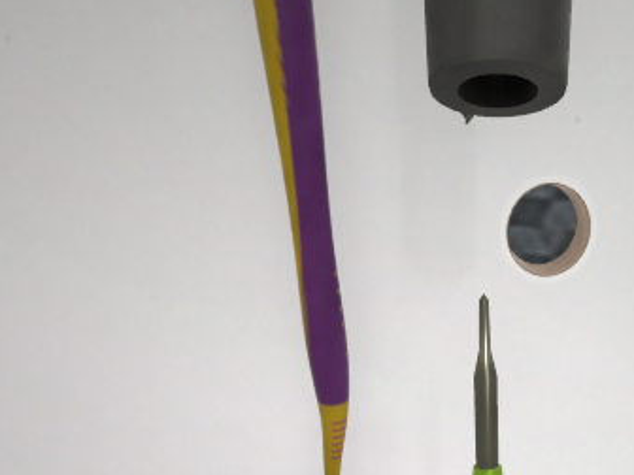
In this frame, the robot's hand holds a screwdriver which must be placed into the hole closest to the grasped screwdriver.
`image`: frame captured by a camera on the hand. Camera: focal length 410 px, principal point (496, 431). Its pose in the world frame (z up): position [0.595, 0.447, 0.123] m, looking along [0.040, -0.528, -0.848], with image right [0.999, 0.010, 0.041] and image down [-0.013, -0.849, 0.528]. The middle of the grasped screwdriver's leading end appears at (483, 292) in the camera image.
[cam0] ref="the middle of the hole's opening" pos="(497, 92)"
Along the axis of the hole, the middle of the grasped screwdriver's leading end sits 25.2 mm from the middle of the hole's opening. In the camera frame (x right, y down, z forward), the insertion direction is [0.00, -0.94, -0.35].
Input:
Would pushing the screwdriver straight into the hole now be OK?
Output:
Not yet. Tilt the screwdriver's tail end 9° further from the camera, pivoting on its leading end. Move the screwdriver 0.2 cm to the right and 0.5 cm further from the camera. Then guide it straight in.
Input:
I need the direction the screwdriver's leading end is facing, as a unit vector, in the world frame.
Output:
[-0.01, 0.94, -0.35]
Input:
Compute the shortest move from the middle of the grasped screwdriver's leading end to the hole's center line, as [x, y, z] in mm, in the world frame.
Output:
[2.2, -0.9, -4.4]
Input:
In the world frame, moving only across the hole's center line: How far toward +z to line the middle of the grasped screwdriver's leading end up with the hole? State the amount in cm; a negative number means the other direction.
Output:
-0.4
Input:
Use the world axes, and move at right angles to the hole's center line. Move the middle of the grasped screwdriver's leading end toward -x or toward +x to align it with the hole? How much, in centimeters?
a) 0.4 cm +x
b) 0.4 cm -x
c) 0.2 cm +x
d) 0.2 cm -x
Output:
c
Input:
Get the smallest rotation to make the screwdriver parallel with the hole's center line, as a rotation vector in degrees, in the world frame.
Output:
[9, 0, -1]
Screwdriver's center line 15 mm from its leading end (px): (485, 396)
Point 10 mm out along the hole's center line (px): (497, 178)
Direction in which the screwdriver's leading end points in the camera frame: [-0.02, -0.98, -0.19]
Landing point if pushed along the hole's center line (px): (481, 76)
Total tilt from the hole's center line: 9°
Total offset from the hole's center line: 0.5 cm
